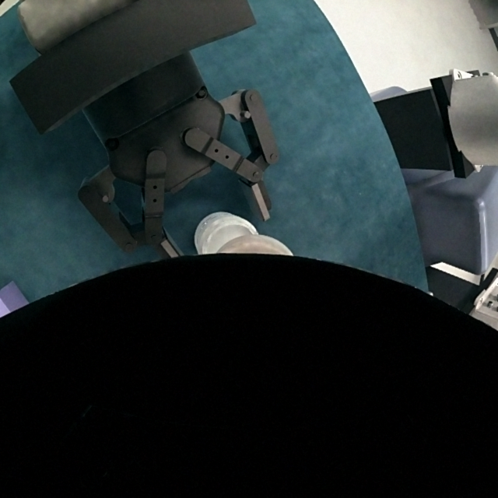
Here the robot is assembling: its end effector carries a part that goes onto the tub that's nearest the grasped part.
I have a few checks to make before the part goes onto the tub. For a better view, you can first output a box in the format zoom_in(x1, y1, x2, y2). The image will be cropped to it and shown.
zoom_in(170, 190, 350, 370)
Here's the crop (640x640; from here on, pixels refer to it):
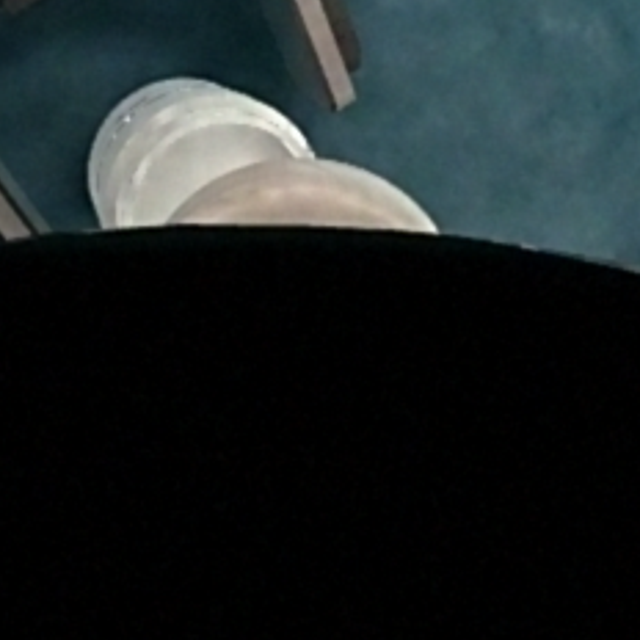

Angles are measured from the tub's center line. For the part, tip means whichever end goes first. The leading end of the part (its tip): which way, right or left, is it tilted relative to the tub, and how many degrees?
Right, 19°

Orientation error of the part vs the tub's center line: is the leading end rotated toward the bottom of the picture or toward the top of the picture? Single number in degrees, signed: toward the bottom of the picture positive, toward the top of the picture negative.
-4

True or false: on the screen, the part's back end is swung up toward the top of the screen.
False

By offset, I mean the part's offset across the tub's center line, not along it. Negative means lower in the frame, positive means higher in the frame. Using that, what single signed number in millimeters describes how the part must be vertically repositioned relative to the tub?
+6 mm

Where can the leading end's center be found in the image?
(298, 312)

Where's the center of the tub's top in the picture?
(226, 218)

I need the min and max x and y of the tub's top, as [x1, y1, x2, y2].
[122, 113, 325, 317]

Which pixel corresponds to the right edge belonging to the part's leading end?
(458, 315)

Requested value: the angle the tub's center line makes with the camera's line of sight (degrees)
21°

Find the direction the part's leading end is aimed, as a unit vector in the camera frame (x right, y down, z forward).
[0.02, -0.32, 0.95]

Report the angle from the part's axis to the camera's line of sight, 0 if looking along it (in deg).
25°

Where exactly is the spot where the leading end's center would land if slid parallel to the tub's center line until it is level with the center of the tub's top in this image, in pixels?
(237, 246)
